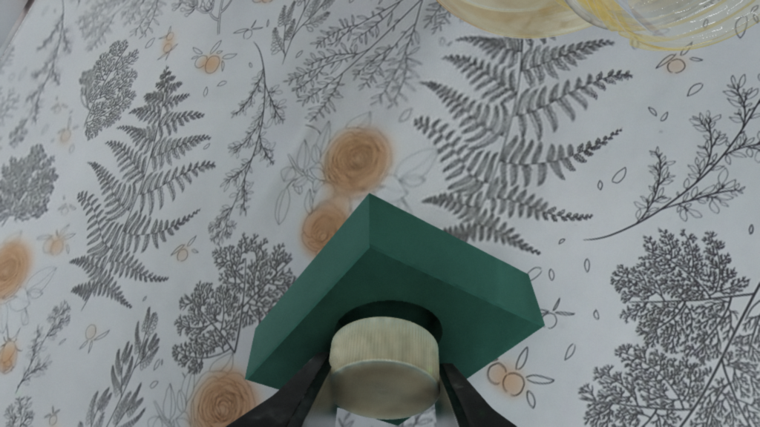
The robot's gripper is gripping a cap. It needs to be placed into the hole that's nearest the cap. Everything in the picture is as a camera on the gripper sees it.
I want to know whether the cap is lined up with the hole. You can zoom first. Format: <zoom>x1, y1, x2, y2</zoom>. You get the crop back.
<zoom>280, 207, 500, 427</zoom>
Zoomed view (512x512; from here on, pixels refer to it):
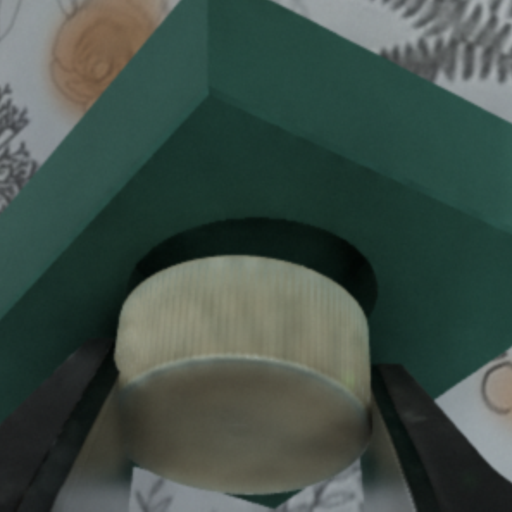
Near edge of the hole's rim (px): (250, 217)
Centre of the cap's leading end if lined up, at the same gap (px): (252, 322)
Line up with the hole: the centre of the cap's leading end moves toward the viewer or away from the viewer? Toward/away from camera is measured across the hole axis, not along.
Toward
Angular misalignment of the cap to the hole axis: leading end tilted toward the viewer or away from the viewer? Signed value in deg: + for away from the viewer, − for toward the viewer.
0.7
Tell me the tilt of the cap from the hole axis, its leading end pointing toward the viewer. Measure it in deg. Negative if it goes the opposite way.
-0.7
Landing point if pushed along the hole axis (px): (242, 306)
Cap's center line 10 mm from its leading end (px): (239, 406)
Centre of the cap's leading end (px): (243, 331)
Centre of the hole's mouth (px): (252, 297)
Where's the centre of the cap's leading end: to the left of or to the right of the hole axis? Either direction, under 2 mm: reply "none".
none
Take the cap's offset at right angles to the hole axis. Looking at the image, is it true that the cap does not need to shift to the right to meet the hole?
No
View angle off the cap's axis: 56.1°
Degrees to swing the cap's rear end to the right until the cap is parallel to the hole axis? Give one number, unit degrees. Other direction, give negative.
3.6
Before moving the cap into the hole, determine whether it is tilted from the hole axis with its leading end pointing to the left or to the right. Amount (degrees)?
Right, 3.6°
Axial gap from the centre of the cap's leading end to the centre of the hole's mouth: 0.0036 m
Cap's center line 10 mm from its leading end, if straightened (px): (245, 406)
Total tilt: 3.6°
